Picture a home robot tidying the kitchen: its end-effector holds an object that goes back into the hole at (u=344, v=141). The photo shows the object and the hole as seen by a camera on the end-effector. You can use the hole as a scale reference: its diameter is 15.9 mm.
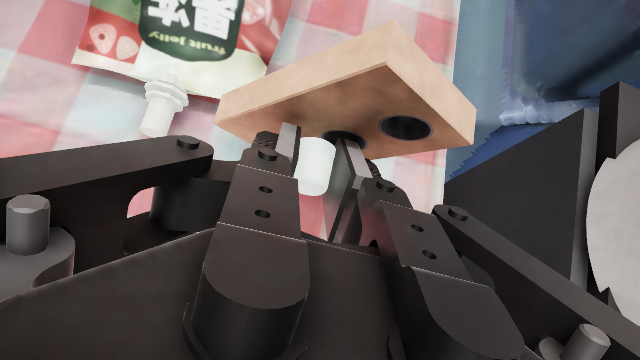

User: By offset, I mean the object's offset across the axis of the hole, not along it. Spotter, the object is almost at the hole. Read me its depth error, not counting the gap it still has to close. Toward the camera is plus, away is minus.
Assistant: +4 mm
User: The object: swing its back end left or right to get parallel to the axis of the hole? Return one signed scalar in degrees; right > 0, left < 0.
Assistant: -0.9
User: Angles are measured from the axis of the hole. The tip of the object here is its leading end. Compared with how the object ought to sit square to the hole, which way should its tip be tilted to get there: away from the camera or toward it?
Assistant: Toward it
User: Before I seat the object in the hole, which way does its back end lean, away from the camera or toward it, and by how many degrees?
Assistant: Toward the camera, by 6.2 degrees.
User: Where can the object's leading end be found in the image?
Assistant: (315, 147)
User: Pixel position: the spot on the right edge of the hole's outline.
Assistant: (365, 145)
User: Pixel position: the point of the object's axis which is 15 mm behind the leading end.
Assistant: (307, 185)
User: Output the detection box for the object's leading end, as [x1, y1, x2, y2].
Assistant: [295, 136, 336, 158]
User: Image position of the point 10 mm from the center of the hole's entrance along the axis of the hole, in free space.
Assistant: (339, 166)
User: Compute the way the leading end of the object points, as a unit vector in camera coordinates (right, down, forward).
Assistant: [0.18, -0.89, 0.42]
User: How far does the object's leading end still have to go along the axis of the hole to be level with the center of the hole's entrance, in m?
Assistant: 0.006 m
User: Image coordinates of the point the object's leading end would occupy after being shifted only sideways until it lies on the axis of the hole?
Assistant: (341, 157)
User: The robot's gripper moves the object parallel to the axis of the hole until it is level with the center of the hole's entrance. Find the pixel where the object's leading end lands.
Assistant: (319, 131)
